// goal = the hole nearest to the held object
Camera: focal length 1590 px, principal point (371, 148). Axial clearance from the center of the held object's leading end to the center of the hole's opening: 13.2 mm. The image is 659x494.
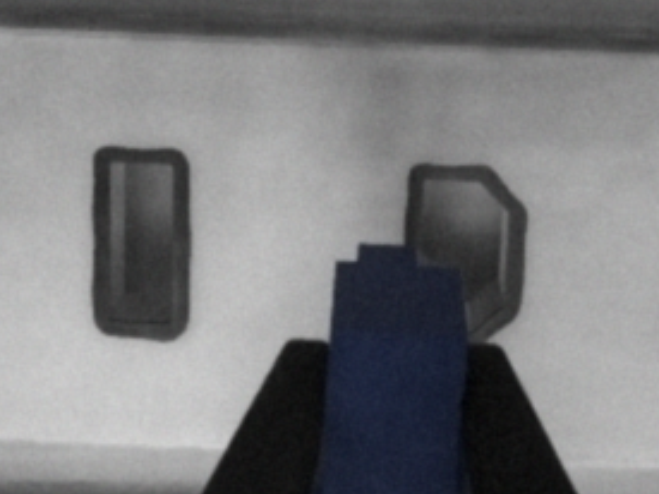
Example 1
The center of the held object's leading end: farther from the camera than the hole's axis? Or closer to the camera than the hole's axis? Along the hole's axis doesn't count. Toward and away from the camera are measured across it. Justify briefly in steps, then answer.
Leading end at (392, 315), hole at (463, 259)
Gap along the axis ≈ 13.2 mm
Pushed straight in, it lands at (393, 276)
Its miss has a component of 14.9 px farther from the camera
Scale that way ≈ 8.27 px/mm
Offset = 14.9 / 8.27 = 1.8 mm
Answer: farther
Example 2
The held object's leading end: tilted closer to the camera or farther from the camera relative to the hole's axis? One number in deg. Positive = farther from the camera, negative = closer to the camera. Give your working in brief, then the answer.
Leading end at (392, 315)
20 mm back along its center line: (392, 402)
If it were straight, that would be at (390, 386)
The difference has a component of 16.1 px farther from the camera
At about 9.79 px/mm, that's 16.1 / 9.79 = 1.6 mm
Its rear end leans asin(1.6 / 20) = 5° that way, so its leading end points closer to the camera
Answer: -5
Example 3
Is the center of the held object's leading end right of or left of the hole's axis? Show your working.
Leading end at (392, 315), hole at (463, 259)
Gap along the axis ≈ 13.2 mm
Pushed straight in, it lands at (393, 276)
Its miss has a component of 70.9 px left
Scale that way ≈ 8.67 px/mm
Offset = 70.9 / 8.67 = 8.2 mm
Answer: left
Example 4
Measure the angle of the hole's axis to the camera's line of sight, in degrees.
18°
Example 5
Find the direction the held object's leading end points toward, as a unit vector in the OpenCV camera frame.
[0.01, -0.32, 0.95]
